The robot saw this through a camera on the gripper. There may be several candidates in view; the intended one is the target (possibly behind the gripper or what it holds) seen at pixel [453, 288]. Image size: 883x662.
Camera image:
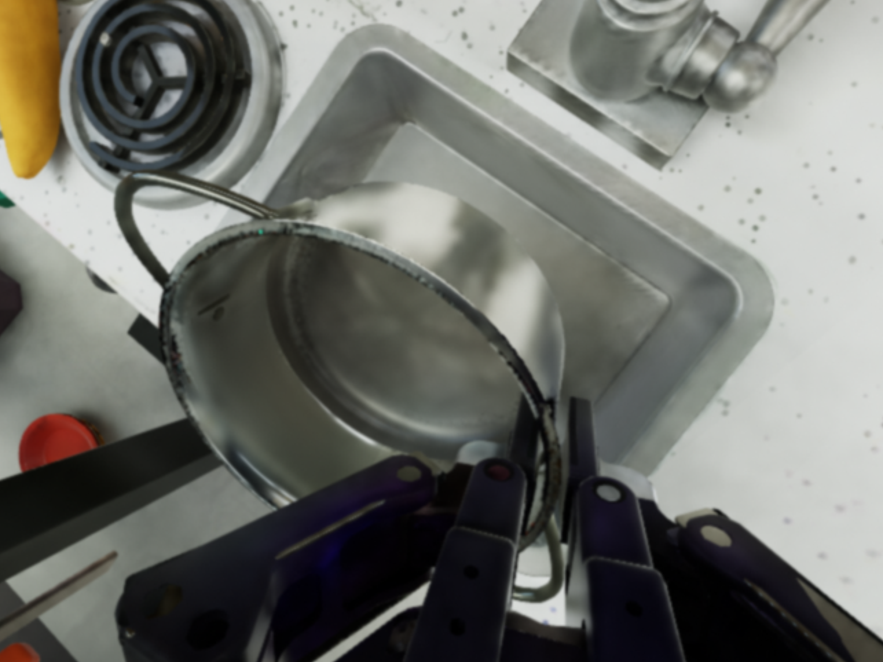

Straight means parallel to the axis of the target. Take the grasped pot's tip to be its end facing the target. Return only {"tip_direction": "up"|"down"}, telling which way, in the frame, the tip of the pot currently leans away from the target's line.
{"tip_direction": "up"}
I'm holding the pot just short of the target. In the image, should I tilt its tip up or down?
Down
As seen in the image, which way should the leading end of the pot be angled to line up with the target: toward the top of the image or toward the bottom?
bottom
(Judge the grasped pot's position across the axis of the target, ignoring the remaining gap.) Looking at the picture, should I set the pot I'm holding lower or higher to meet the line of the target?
higher
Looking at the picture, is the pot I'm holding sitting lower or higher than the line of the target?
lower
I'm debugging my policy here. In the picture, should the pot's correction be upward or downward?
Upward
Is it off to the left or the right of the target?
left
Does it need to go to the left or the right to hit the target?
right
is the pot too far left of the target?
yes
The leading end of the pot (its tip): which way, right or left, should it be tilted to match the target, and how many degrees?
Left, 11°
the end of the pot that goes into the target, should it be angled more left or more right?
left
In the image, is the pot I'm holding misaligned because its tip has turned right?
Yes
